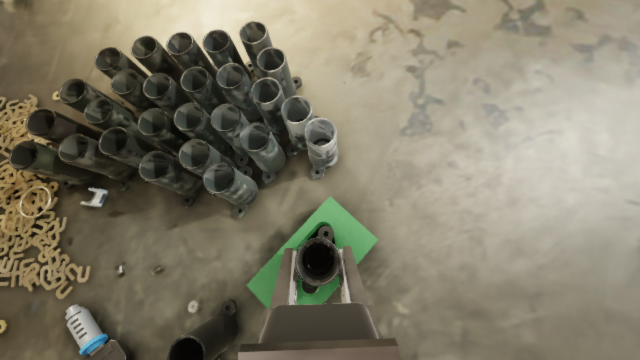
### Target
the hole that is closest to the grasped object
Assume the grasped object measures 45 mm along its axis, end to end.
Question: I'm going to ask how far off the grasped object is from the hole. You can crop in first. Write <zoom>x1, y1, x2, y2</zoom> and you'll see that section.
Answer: <zoom>250, 190, 380, 320</zoom>
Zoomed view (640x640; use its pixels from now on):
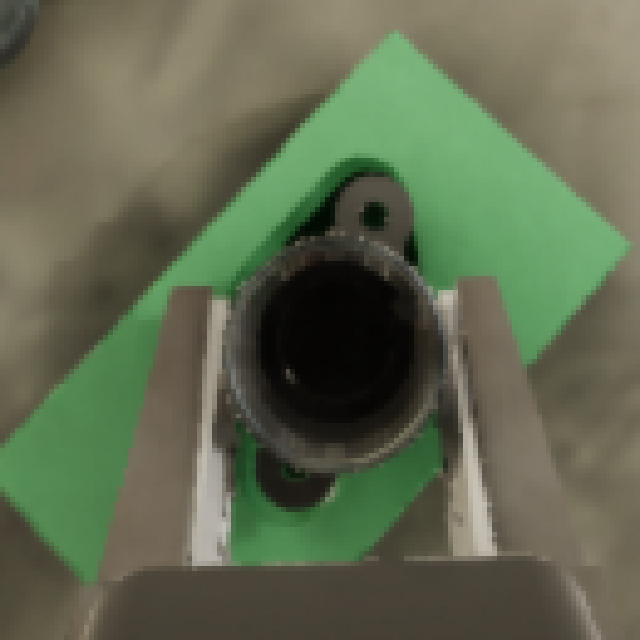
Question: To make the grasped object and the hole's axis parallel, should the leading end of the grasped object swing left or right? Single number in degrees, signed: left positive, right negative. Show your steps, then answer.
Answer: Leading end at [336, 336]
30 mm back along its center line: [335, 345]
If it were straight, that would be at [317, 352]
The difference has a component of 17.6 px right
At about 9.52 px/mm, that's 17.6 / 9.52 = 1.8 mm
Its back end leans asin(1.8 / 30) = 3° that way, so its leading end points left
Final answer: -3
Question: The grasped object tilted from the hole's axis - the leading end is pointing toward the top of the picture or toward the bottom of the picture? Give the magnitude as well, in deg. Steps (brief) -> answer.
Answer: Leading end at [336, 336]
30 mm back along its center line: [335, 345]
If it were straight, that would be at [317, 352]
The difference has a component of 6.6 px toward the top of the picture
At about 10.01 px/mm, that's 6.6 / 10.01 = 0.7 mm
Its back end leans asin(0.7 / 30) = 1° that way, so its leading end points toward the bottom of the picture
Final answer: 1° down
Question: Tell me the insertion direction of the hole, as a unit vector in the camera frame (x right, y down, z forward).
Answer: [0.06, 0.25, 0.97]
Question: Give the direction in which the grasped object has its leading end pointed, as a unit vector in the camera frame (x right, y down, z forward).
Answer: [0.00, 0.27, 0.96]
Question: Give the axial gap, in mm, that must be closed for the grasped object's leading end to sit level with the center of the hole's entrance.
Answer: Hard to tell from nearly end-on: about 0 to 17 mm. A side view would settle it.
